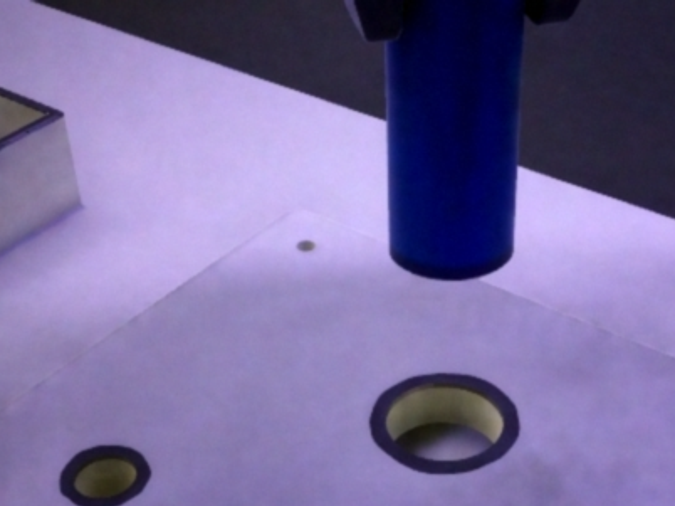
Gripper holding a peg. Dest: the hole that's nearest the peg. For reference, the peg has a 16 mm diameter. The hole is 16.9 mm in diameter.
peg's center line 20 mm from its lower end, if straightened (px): (454, 110)
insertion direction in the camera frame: [0.03, 0.76, 0.65]
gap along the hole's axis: 30.4 mm
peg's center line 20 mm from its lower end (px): (453, 103)
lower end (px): (451, 252)

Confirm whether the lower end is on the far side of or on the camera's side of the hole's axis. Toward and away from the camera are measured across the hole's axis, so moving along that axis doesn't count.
camera's side

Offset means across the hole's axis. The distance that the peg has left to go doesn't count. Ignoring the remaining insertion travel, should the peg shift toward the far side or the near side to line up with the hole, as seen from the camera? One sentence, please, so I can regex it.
It should shift toward the far side.

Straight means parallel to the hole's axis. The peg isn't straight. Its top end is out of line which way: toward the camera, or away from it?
away

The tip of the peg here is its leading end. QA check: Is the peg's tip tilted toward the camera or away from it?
The tip is tilted 6° toward the camera.
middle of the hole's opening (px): (444, 420)
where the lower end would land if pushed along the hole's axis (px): (446, 427)
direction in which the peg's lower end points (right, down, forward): [0.03, 0.82, 0.58]
